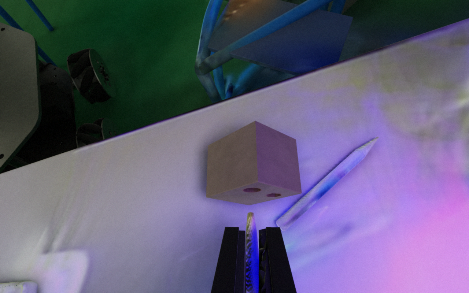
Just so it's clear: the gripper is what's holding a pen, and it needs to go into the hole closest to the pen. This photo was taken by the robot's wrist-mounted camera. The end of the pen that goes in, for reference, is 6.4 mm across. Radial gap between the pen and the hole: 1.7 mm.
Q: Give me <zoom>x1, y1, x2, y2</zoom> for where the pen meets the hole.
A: <zoom>180, 150, 300, 270</zoom>
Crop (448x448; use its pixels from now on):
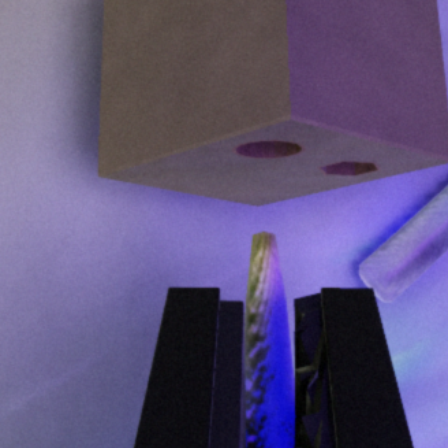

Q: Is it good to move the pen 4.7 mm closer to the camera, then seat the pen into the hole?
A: No. That move goes the wrong way. Shift the pen 4.7 mm farther from the camera. Then guide it straight in.

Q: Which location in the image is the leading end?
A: x=263, y=231

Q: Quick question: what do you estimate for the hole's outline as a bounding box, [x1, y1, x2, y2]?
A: [236, 141, 301, 157]

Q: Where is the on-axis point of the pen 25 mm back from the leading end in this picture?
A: x=269, y=426

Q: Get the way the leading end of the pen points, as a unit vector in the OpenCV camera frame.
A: [-0.01, -0.93, 0.38]

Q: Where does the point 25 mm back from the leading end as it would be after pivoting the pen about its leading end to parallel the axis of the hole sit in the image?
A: x=269, y=426

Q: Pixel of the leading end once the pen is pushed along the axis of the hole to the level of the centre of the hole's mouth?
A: x=261, y=141
